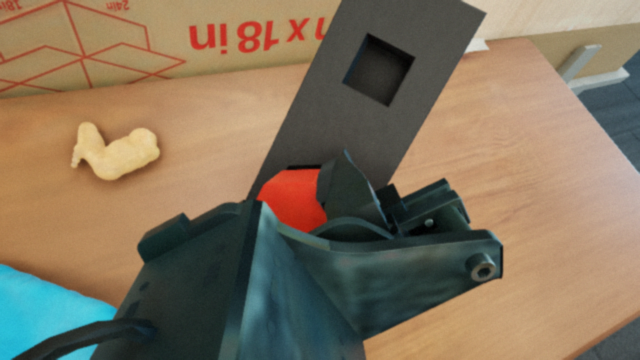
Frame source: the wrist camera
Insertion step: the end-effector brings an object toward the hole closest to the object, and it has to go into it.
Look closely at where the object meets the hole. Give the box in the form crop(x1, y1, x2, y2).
crop(240, 140, 370, 270)
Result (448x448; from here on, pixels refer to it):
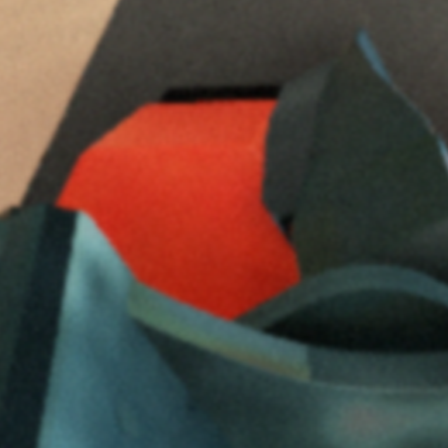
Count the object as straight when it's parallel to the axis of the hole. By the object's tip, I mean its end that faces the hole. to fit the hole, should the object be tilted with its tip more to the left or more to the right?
right
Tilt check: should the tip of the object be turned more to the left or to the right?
right
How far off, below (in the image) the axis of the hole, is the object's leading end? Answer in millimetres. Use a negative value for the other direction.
0
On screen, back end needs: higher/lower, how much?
Higher, 2°
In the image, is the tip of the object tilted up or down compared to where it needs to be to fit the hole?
up
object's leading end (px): [223, 222]
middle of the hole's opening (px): [241, 202]
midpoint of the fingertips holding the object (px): [193, 198]
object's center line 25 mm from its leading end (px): [185, 288]
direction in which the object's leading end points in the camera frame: [0.11, -0.20, 0.97]
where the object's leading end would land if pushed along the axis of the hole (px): [241, 203]
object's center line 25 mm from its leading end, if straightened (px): [173, 277]
